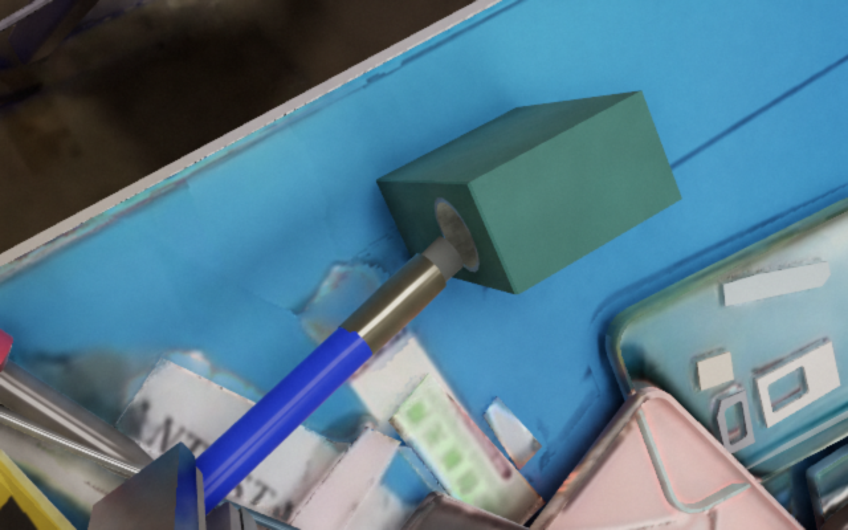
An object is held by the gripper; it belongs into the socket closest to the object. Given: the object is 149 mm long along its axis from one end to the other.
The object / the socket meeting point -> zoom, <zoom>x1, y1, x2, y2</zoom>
<zoom>290, 90, 550, 350</zoom>
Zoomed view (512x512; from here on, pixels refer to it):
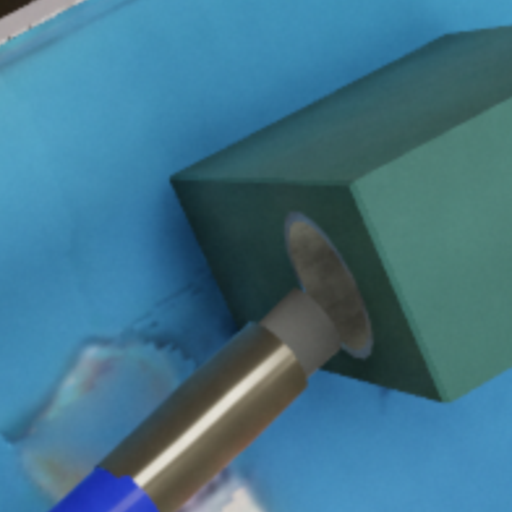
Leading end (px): (316, 319)
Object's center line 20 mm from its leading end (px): (181, 446)
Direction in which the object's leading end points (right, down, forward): [0.69, -0.64, 0.33]
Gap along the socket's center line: 3.0 mm
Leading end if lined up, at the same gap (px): (303, 299)
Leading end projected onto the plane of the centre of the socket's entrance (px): (340, 305)
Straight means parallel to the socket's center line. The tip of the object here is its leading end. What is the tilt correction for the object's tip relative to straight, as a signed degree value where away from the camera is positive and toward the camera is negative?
-4°
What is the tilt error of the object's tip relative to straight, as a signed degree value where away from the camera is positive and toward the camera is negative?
+4°
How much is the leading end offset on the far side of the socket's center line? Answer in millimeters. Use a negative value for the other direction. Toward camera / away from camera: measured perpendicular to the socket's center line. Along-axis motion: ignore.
-0.5
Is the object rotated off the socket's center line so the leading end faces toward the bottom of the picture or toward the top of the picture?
Up
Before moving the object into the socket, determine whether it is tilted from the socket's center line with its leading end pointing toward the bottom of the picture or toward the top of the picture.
Up
